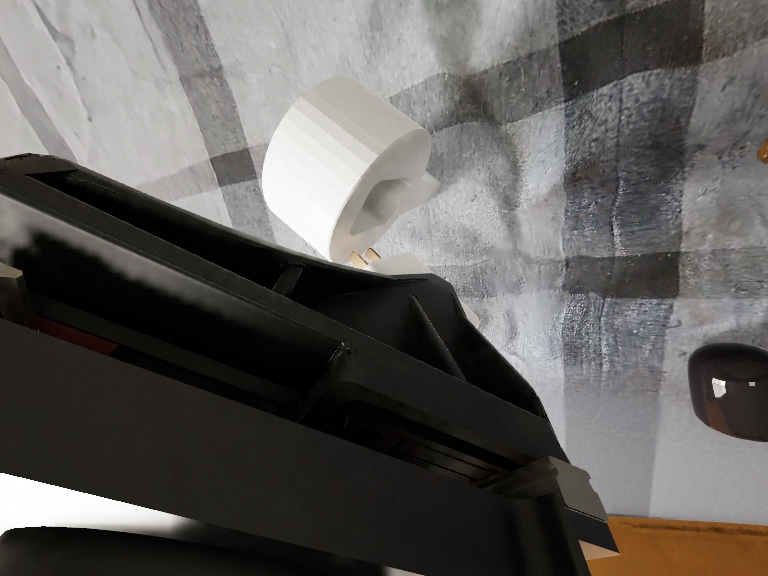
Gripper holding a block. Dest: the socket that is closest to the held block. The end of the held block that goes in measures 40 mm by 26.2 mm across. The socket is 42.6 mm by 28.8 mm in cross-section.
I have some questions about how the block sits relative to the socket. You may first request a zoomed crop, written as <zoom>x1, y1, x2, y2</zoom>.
<zoom>250, 130, 500, 380</zoom>
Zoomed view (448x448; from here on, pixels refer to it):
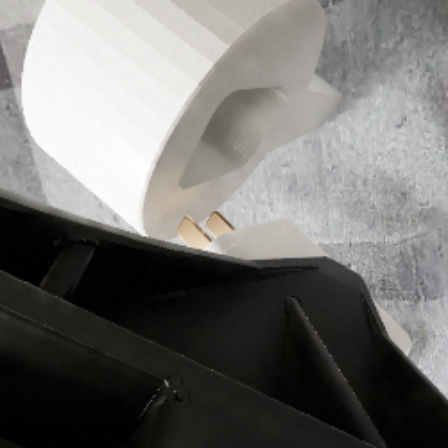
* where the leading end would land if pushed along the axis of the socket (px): (183, 209)
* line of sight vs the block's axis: 67°
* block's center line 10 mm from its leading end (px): (220, 245)
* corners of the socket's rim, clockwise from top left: (224, 91), (295, 84), (246, 166), (171, 194)
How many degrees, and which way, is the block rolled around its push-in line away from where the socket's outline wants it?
2° clockwise.
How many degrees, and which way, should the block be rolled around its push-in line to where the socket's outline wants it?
2° counterclockwise.
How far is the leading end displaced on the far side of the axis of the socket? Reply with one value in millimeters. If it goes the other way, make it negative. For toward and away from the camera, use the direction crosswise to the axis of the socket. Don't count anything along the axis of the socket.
1.7
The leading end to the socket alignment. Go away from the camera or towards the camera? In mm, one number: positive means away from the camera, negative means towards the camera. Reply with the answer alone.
-1.7
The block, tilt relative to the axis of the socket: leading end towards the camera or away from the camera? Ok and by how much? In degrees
7° away
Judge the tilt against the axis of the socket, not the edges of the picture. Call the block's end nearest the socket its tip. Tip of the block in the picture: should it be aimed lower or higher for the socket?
lower
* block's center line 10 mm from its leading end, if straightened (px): (223, 243)
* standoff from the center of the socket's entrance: 4.9 mm
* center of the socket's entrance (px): (237, 135)
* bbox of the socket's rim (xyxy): [171, 84, 295, 194]
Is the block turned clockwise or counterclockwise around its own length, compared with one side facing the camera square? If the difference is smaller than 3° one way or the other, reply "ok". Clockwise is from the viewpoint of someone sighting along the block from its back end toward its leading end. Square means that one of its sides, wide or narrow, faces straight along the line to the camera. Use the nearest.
counterclockwise
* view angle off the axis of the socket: 72°
